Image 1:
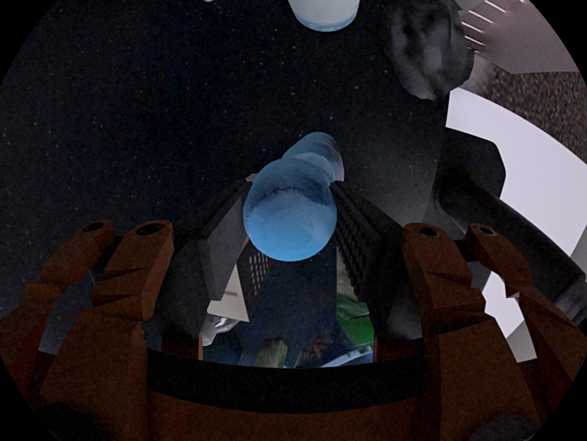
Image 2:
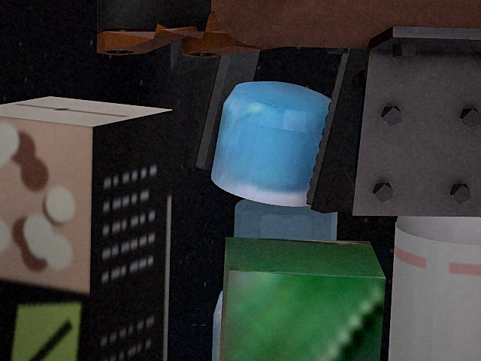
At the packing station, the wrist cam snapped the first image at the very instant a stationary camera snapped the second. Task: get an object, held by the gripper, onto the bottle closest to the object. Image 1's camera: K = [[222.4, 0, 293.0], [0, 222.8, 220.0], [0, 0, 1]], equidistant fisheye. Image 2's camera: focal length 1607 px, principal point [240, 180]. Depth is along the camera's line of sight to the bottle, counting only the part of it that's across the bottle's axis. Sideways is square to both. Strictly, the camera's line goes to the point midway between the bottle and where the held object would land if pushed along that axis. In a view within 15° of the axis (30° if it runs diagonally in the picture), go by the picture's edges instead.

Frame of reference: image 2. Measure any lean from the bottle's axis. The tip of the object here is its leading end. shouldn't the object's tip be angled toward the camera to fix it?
yes
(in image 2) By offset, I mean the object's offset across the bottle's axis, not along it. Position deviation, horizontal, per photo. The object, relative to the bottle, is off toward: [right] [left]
Left
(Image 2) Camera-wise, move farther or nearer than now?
Nearer
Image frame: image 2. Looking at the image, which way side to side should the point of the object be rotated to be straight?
Right
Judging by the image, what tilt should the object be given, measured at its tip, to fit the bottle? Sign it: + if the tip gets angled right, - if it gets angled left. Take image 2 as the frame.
8°
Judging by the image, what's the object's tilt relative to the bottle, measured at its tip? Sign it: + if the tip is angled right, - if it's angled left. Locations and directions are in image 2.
-8°
